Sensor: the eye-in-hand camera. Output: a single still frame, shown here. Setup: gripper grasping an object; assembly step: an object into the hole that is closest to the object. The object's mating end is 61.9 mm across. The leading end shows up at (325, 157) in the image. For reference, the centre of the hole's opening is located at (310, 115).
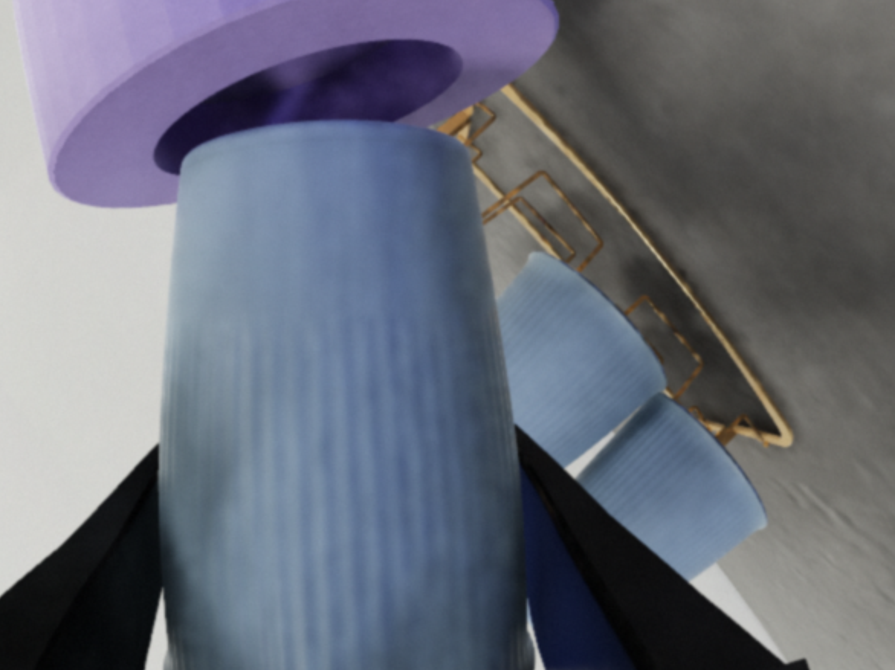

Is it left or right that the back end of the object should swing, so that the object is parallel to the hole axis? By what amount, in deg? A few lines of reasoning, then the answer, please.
Leading end at (325, 157)
50 mm back along its center line: (335, 404)
If it were straight, that would be at (402, 392)
The difference has a component of 67.6 px left
At about 4.94 px/mm, that's 67.6 / 4.94 = 13.7 mm
Its back end leans asin(13.7 / 50) = 16° that way, so its leading end points right
So: 16° right
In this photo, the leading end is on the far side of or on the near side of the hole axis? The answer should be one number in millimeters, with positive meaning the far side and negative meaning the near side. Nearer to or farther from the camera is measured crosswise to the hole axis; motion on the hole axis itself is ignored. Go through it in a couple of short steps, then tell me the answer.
Leading end at (325, 157), hole at (310, 115)
Gap along the axis ≈ 8.1 mm
Pushed straight in, it lands at (313, 121)
Its miss has a component of 6.1 px to the far side
Scale that way ≈ 1.4 px/mm
Offset = 6.1 / 1.4 = 4.4 mm
So: 4.4
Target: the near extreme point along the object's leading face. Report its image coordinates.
(313, 118)
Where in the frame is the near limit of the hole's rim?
(290, 59)
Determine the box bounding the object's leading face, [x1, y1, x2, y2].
[181, 117, 469, 183]
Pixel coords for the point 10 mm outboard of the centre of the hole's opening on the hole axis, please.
(325, 162)
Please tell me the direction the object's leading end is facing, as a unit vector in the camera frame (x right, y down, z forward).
[-0.04, -0.99, -0.12]
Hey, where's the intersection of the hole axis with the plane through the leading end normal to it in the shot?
(322, 153)
